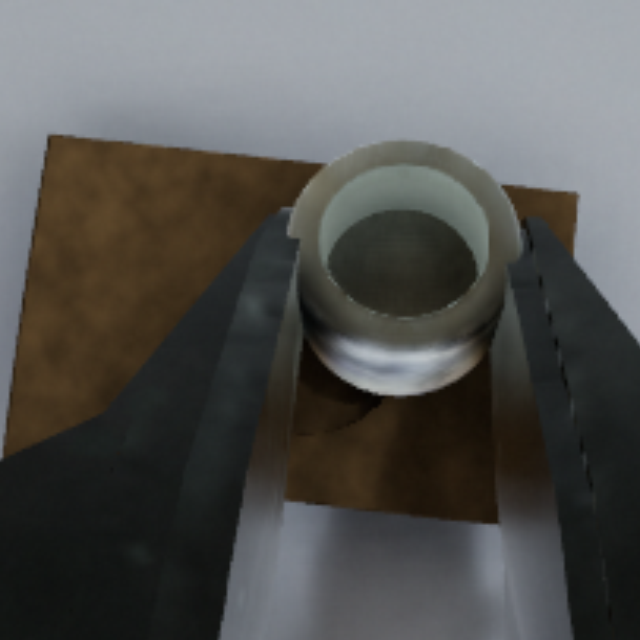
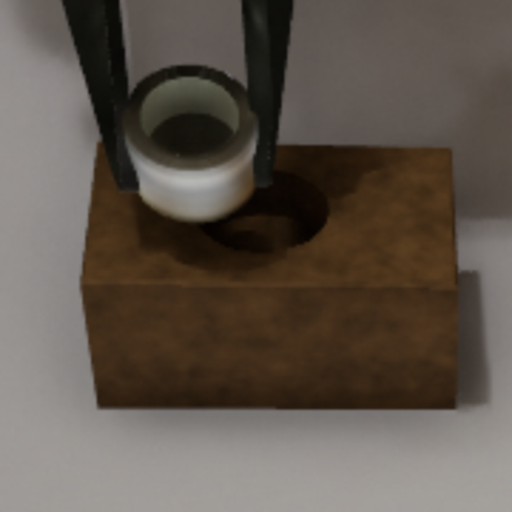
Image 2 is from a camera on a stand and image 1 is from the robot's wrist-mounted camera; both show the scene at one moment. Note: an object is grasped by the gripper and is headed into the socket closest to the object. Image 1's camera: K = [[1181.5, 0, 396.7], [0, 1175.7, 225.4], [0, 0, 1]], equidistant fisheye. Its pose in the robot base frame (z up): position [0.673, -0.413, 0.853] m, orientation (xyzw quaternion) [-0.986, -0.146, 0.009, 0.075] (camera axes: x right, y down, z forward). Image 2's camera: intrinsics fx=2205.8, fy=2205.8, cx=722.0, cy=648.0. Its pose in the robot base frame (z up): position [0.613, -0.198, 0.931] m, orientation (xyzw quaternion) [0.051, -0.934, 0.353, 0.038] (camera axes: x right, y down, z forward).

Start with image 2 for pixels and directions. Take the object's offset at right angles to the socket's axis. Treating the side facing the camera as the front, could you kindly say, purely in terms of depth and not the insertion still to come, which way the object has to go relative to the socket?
Toward the back

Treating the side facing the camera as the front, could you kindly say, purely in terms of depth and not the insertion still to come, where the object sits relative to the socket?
In front of it

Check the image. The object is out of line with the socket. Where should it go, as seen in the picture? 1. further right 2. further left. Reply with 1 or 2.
1

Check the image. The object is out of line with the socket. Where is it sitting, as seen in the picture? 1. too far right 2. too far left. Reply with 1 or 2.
2

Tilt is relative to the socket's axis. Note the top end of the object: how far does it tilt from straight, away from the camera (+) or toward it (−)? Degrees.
-17°

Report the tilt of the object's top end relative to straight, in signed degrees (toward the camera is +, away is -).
+17°
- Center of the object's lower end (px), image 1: (399, 307)
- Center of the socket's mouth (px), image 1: (305, 331)
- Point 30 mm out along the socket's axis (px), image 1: (263, 296)
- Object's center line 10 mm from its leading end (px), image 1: (403, 249)
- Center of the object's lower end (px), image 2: (196, 178)
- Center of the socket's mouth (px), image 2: (261, 209)
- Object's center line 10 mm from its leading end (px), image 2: (190, 125)
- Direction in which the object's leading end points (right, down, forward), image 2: [-0.15, 0.40, 0.90]
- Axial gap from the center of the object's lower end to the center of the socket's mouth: 6.2 mm
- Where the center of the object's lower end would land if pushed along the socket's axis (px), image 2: (200, 220)
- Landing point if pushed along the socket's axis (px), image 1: (398, 313)
